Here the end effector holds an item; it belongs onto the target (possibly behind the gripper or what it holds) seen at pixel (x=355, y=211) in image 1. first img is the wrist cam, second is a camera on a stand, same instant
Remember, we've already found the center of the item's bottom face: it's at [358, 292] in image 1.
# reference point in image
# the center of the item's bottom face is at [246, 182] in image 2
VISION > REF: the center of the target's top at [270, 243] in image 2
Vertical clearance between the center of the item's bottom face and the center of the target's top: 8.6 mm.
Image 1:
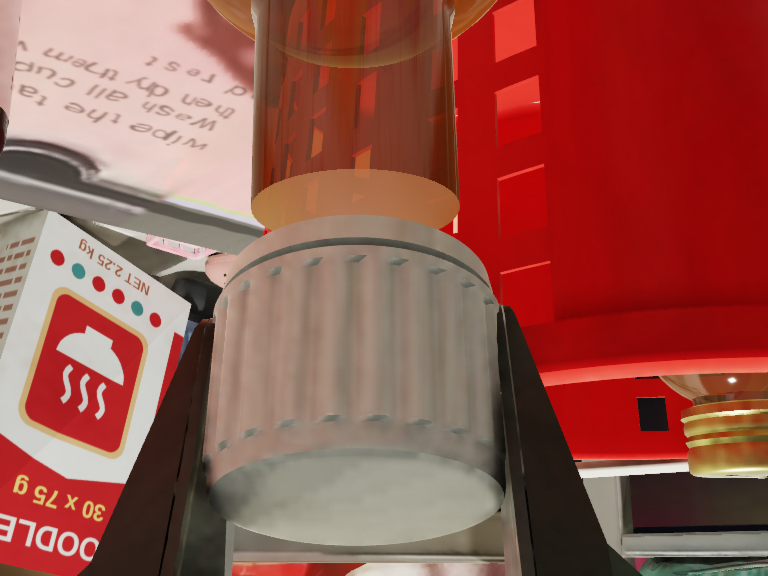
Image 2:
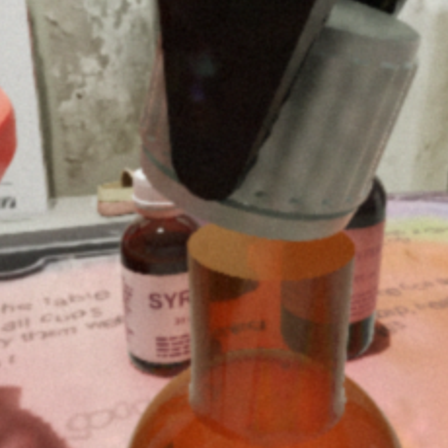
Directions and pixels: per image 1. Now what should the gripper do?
Tilt the item's rear end 17 degrees away from the camera, pivoting on its leading end. Shift the item 4.0 mm towards the camera. Then slide it straight on.
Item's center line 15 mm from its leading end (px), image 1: [357, 410]
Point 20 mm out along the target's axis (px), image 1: [358, 383]
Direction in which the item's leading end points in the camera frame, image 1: [-0.01, -0.84, 0.54]
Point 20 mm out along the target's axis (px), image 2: [274, 104]
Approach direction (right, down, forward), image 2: [0.01, 0.92, 0.38]
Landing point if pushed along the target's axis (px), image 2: [245, 238]
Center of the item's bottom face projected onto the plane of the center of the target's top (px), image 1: [357, 223]
